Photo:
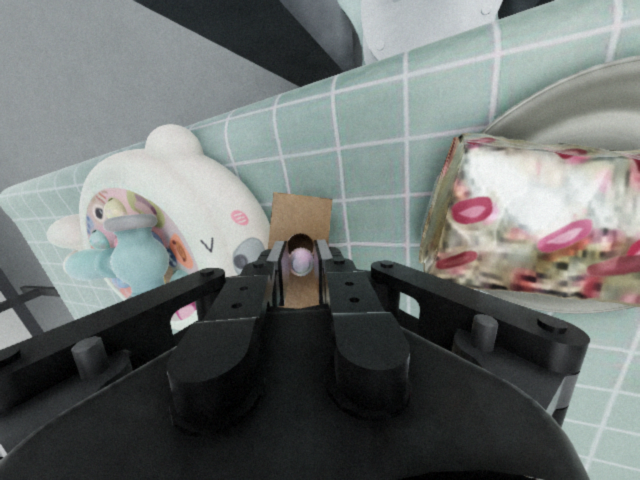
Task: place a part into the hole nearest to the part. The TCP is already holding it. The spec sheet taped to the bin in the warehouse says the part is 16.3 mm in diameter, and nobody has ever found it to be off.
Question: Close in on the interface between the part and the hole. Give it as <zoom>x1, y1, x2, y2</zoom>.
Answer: <zoom>250, 210, 350, 310</zoom>
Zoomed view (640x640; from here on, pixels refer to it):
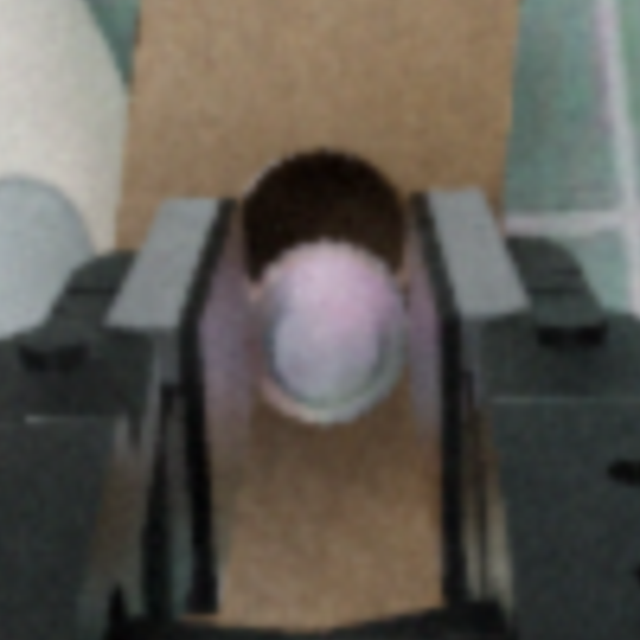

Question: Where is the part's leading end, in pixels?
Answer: (327, 319)

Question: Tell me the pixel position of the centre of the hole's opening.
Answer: (322, 242)

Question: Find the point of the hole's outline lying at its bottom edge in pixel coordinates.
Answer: (322, 335)

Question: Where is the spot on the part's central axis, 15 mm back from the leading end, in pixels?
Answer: (327, 336)

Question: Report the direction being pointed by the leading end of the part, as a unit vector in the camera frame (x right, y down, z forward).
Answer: [-0.08, -0.01, 1.00]

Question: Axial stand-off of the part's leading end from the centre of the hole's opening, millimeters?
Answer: Hard to tell from nearly end-on: roughly 0 to 10 mm. A look from the side would help.

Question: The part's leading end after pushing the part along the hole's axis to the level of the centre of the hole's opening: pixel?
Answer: (327, 319)

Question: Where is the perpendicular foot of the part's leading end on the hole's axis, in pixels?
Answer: (322, 242)

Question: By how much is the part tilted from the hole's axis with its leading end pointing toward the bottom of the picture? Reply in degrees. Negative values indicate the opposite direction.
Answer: 1

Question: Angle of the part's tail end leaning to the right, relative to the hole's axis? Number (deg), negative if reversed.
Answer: 0

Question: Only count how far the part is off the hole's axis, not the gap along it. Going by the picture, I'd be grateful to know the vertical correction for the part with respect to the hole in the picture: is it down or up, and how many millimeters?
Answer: Up, 7.8 mm

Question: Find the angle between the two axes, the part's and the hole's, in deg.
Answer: 1
